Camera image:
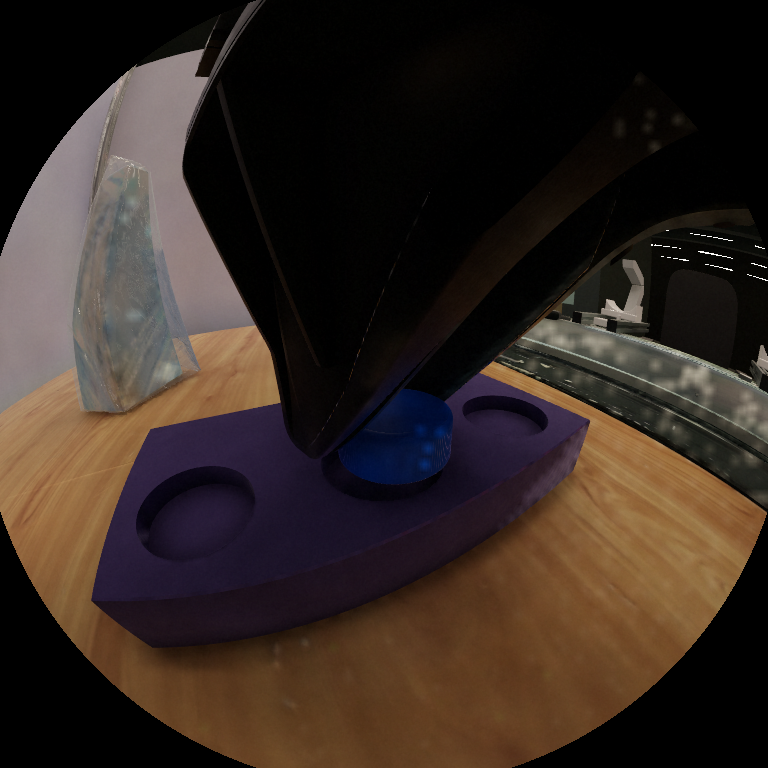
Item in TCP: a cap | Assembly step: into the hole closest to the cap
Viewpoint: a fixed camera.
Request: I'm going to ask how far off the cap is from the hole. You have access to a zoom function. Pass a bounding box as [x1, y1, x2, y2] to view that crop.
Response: [260, 310, 540, 590]
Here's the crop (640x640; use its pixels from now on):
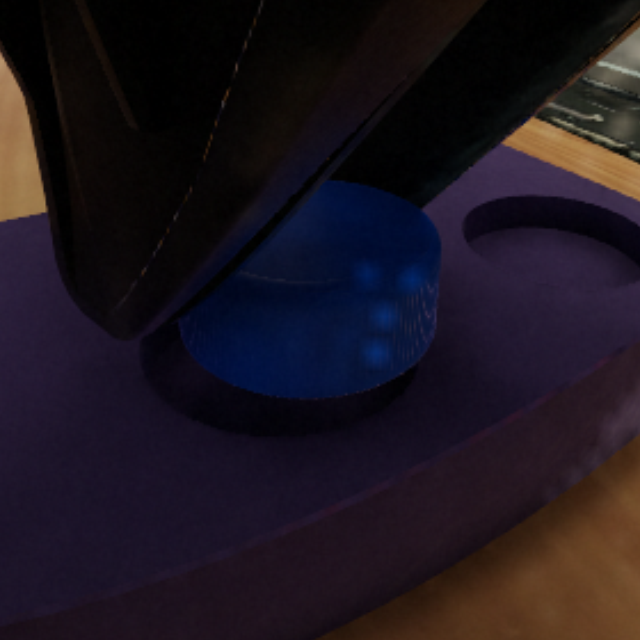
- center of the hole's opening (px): (280, 338)
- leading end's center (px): (307, 315)
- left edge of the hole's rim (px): (141, 335)
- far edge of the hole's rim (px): (282, 268)
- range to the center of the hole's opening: 8.3 cm
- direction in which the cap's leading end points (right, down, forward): [0.02, 0.93, 0.36]
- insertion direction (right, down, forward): [0.01, 0.93, 0.36]
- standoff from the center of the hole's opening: 6 mm
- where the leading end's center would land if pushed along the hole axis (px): (307, 354)
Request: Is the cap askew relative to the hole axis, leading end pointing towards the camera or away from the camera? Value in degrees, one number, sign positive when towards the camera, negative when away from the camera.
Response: 0
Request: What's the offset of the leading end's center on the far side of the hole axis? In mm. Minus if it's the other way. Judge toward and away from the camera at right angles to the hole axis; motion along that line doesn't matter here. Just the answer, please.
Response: -4
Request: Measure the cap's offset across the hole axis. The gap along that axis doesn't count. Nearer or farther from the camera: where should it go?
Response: farther
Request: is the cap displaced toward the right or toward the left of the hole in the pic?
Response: toward the right
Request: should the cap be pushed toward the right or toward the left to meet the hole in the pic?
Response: toward the left
